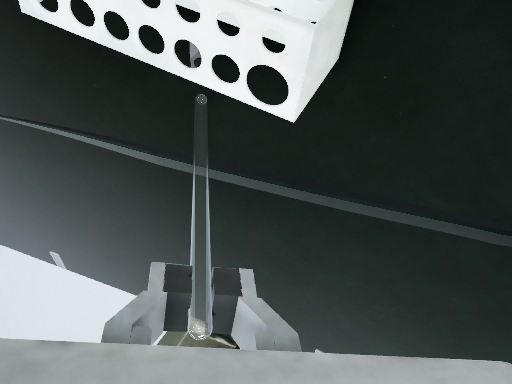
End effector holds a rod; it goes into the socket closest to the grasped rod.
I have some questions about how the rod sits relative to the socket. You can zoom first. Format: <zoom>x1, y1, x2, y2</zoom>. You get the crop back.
<zoom>170, 20, 270, 120</zoom>
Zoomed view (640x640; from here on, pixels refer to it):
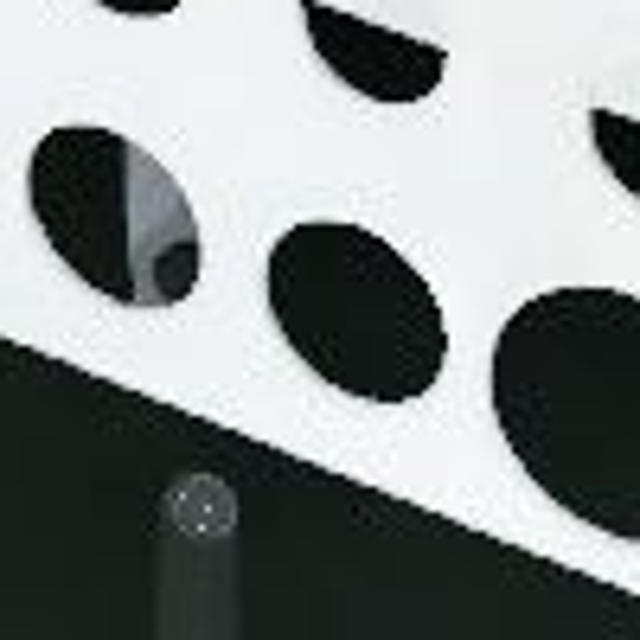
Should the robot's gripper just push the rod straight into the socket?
Yes. It's lined up and straight, so guide it straight in.
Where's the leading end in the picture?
[198, 500]
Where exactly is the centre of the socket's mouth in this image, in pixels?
[188, 274]
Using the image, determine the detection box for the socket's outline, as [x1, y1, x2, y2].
[153, 239, 223, 309]
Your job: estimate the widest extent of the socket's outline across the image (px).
72 px
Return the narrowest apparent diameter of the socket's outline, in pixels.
69 px
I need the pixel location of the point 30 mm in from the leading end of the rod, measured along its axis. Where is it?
[197, 622]
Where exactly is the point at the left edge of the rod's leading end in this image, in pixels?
[163, 502]
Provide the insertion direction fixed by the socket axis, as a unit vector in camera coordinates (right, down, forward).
[-0.11, -0.52, 0.85]
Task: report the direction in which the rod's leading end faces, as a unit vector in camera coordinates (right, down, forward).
[-0.09, -0.53, 0.84]
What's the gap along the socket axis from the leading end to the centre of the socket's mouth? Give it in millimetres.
Unclear at this size: about 69 to 111 mm. A closer look would settle it.
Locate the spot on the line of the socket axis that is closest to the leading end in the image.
[202, 502]
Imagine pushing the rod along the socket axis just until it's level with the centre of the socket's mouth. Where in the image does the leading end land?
[184, 273]
